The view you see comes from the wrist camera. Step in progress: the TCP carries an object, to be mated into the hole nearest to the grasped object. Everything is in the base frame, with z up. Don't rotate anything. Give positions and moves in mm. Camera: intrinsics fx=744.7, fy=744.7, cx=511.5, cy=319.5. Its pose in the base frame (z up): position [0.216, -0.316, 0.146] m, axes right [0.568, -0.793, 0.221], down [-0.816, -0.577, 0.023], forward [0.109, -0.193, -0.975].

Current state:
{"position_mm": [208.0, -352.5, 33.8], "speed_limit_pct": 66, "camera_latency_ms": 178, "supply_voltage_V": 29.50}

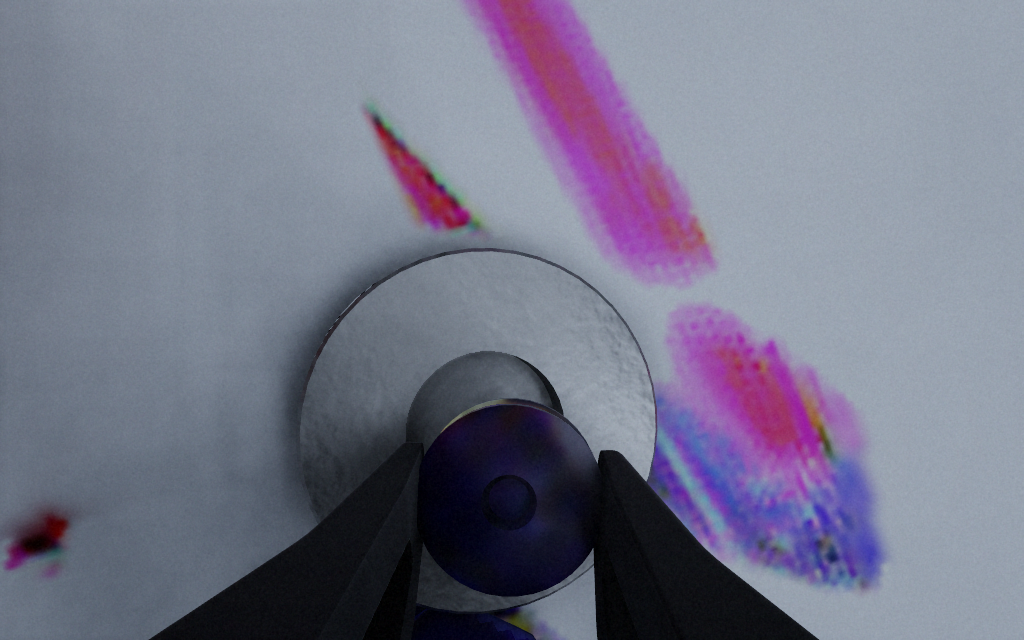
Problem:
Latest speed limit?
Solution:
66%
